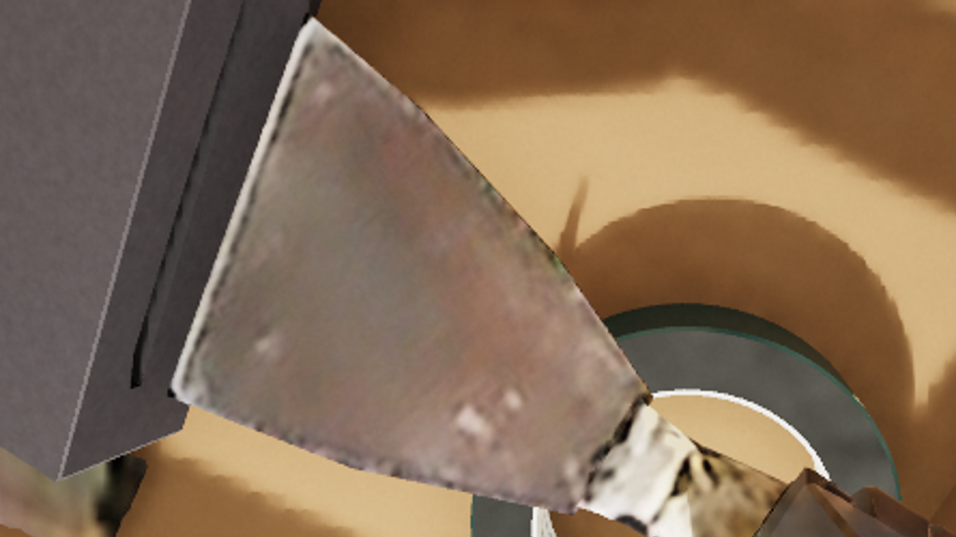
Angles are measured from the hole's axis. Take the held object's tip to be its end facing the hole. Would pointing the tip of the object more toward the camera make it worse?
Yes

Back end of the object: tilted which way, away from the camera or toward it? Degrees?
Away from the camera, 5°

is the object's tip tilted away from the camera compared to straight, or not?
no

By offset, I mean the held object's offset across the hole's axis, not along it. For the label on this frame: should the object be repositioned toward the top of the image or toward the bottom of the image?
Bottom

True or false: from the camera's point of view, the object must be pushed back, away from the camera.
False
